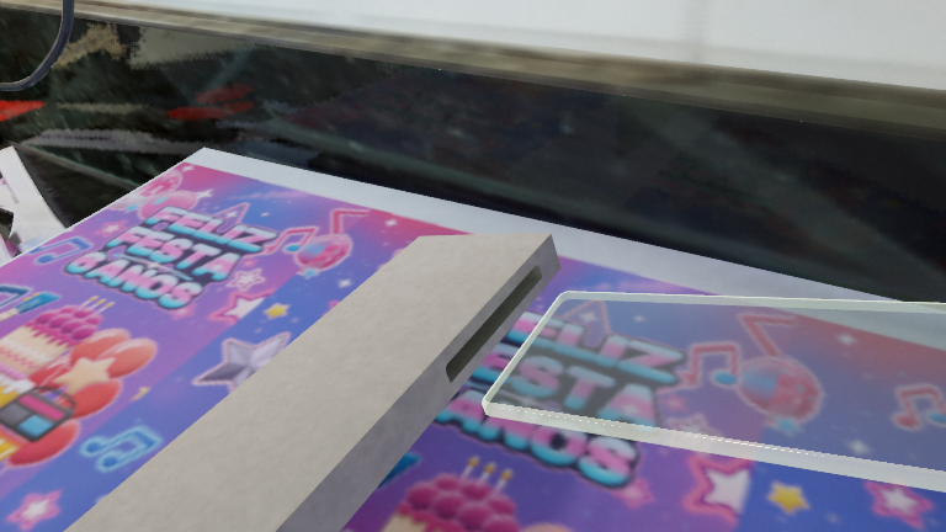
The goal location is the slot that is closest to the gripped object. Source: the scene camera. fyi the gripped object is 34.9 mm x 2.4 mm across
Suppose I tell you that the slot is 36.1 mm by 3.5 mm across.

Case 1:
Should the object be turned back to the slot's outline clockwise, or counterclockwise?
clockwise

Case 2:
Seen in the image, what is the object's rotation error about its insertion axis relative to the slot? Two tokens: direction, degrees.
anticlockwise 2

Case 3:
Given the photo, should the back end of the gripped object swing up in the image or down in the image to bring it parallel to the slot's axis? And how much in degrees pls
0 degrees
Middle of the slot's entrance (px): (498,317)
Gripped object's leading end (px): (524,346)
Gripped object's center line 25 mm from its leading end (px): (653,357)
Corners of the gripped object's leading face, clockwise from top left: (560,289), (563,299), (480,414), (476,403)
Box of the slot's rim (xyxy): [445, 265, 541, 383]
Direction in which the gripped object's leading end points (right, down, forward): [-0.81, -0.01, 0.59]
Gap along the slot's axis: 6 mm
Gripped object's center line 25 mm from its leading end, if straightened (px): (652,357)
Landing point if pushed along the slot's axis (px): (497,343)
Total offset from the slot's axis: 5 mm
